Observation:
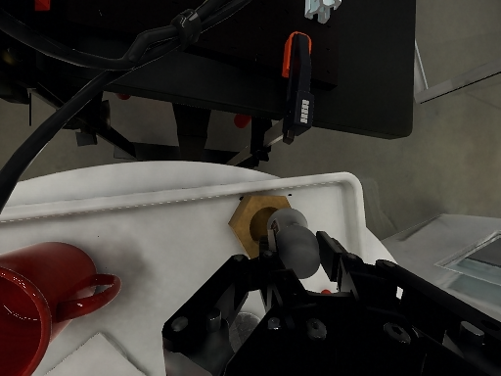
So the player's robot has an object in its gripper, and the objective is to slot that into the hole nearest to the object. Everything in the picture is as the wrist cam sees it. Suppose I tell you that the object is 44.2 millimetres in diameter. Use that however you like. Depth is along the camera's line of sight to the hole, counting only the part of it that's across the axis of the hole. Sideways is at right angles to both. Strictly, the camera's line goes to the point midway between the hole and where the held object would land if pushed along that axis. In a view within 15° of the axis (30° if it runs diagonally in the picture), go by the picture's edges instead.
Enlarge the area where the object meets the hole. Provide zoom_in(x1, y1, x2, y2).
zoom_in(180, 130, 370, 320)
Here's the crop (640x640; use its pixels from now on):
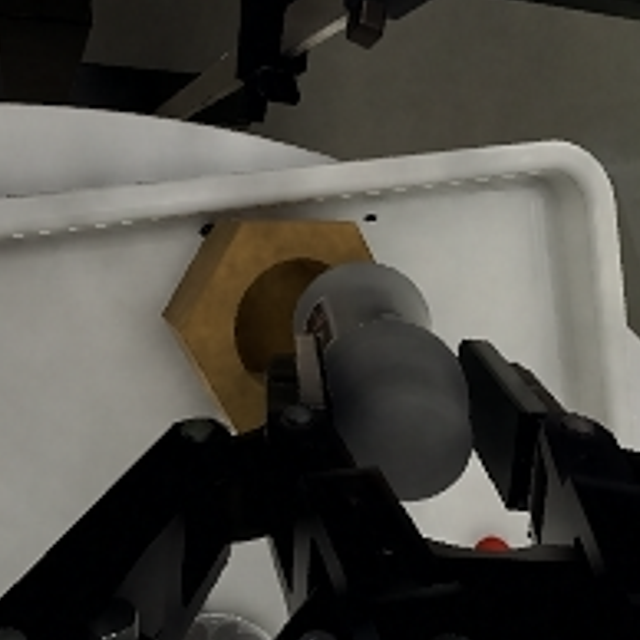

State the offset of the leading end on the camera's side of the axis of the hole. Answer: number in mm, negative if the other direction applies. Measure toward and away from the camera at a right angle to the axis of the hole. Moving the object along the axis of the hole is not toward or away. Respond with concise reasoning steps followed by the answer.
Leading end at (360, 326), hole at (300, 327)
Gap along the axis ≈ 12.3 mm
Pushed straight in, it lands at (343, 319)
Its miss has a component of 37.1 px further from the camera
Scale that way ≈ 2.68 px/mm
Offset = 37.1 / 2.68 = 13.8 mm
=> -13.8

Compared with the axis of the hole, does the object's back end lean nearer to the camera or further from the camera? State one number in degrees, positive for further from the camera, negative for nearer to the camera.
-13

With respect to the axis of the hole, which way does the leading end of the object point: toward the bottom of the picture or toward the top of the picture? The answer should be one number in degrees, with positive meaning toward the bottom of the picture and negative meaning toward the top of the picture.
-18
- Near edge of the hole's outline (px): (240, 301)
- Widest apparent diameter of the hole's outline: 140 px
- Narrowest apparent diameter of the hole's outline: 126 px
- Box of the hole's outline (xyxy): [234, 258, 362, 396]
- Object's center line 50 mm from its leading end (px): (391, 402)
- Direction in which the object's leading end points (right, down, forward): [0.04, -0.17, 0.98]
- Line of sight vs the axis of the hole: 25°
